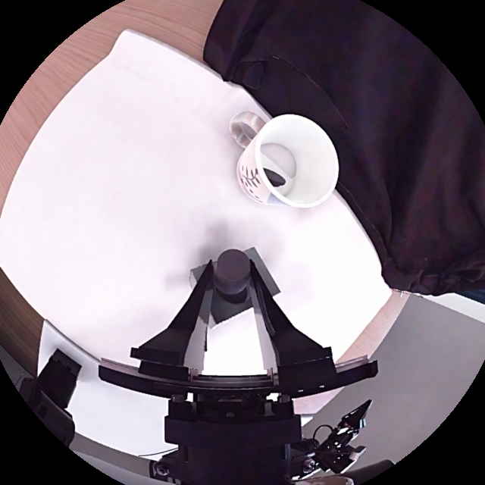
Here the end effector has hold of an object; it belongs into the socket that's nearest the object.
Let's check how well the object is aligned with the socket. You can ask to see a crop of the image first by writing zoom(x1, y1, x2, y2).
zoom(180, 220, 280, 320)
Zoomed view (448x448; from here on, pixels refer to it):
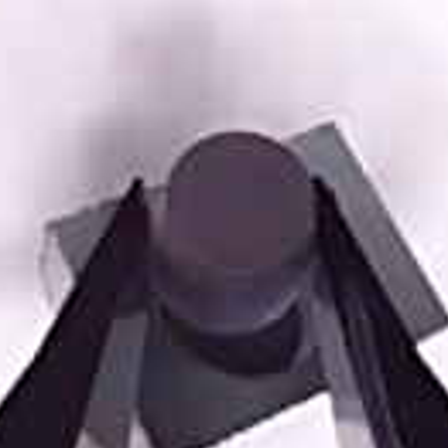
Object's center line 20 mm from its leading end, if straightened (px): [252, 209]
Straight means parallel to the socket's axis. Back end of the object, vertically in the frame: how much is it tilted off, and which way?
9°, down
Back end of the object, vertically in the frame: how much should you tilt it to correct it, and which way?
9°, up
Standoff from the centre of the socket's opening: 7 mm
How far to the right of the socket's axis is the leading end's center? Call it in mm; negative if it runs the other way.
-5
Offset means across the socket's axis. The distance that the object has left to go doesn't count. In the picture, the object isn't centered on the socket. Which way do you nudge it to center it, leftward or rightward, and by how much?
Rightward, 5 mm
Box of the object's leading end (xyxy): [145, 178, 307, 334]
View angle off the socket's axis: 24°
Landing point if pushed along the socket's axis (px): [218, 268]
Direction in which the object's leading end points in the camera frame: [-0.12, 0.40, 0.91]
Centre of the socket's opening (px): [246, 289]
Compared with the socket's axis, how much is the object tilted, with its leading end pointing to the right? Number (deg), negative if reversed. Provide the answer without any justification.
8
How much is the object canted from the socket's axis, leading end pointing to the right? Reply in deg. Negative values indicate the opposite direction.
8
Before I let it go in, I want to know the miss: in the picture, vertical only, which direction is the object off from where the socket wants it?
Up
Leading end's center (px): [226, 254]
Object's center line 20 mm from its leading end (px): [233, 226]
